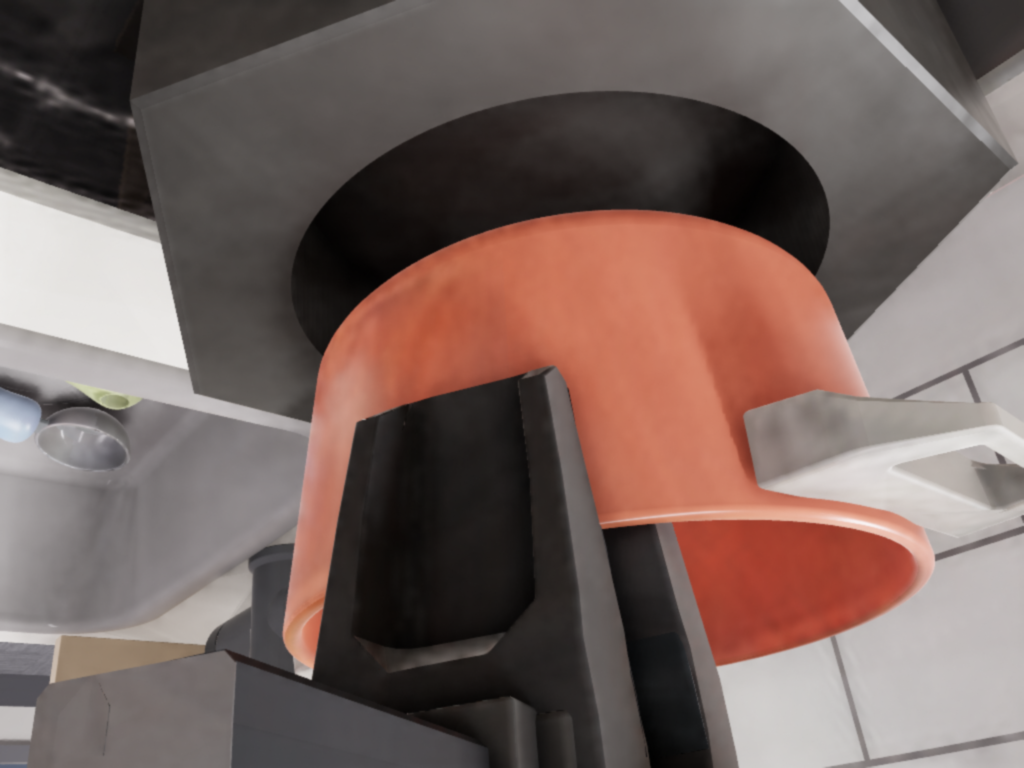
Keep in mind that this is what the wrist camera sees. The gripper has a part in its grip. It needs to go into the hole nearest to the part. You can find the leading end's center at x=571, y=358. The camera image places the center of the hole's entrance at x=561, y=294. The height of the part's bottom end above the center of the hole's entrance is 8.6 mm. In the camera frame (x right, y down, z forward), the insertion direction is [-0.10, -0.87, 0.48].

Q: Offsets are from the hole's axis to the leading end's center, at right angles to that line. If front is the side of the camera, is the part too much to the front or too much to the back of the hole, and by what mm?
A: Too much to the back, 5.8 mm.
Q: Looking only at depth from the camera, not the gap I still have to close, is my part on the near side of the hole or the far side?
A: It's on the far side.
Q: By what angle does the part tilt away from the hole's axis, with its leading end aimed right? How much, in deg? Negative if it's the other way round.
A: +1
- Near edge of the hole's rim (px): x=529, y=97
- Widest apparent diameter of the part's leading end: 486 px
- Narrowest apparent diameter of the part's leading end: 249 px
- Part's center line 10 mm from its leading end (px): x=579, y=414
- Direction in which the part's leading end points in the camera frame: [-0.09, -0.87, 0.48]
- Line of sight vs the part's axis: 60 degrees
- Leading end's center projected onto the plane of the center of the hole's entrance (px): x=564, y=314
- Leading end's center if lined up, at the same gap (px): x=568, y=340
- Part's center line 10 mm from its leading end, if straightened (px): x=580, y=414
